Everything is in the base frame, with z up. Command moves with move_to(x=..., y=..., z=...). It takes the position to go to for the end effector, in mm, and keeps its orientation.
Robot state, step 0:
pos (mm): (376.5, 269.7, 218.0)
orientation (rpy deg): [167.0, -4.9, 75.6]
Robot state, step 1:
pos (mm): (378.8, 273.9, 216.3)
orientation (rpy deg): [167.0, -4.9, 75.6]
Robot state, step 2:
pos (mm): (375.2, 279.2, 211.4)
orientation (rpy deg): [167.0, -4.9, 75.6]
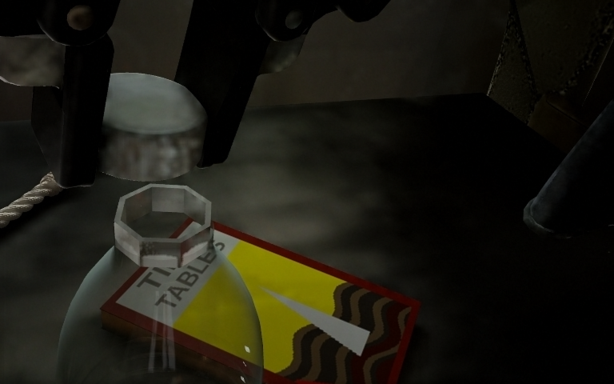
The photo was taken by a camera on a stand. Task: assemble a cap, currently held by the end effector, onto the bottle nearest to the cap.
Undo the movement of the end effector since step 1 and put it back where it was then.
move_to(x=378.8, y=273.9, z=216.3)
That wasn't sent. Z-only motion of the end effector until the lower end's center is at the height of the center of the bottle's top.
move_to(x=375.2, y=279.2, z=195.2)
